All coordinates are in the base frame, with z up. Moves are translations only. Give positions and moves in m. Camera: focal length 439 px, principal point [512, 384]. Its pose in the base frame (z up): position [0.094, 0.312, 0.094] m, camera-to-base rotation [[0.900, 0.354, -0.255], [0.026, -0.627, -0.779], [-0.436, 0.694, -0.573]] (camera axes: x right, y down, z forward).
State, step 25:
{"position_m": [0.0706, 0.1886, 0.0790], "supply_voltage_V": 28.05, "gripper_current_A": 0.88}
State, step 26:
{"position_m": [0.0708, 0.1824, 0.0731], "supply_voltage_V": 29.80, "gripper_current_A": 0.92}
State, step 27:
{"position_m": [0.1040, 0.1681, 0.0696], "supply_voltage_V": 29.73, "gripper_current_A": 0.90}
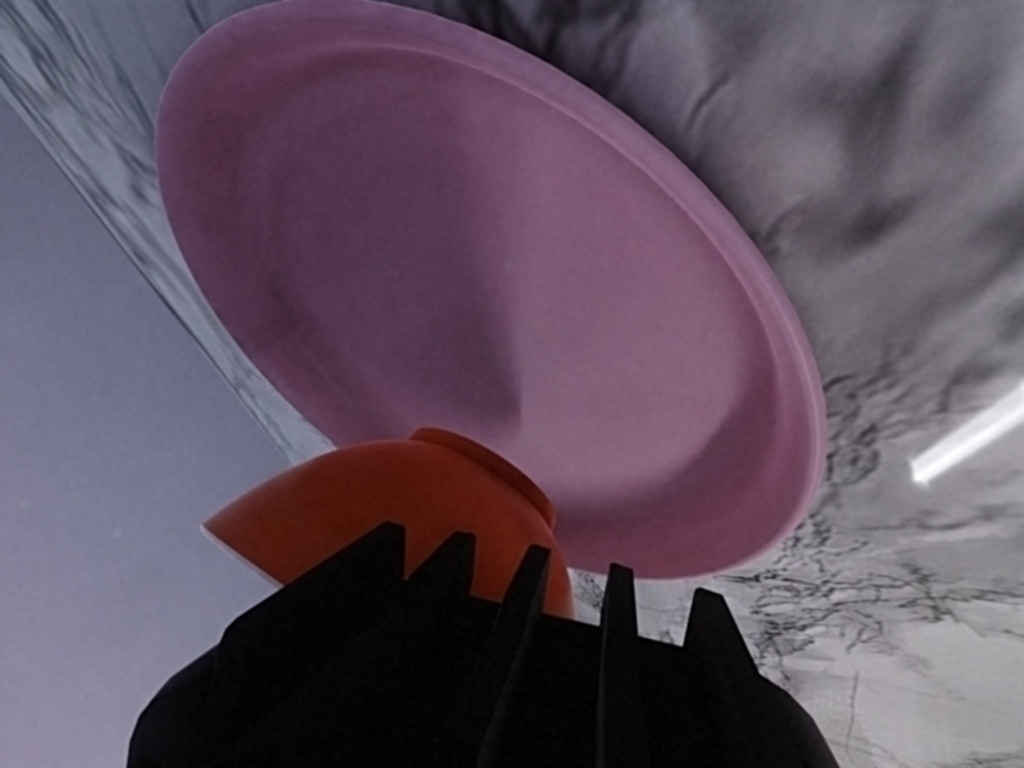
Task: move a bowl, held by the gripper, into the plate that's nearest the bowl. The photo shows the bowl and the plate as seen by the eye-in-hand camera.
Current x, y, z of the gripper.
[0.1040, 0.1681, 0.0696]

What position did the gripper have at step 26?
[0.0708, 0.1824, 0.0731]
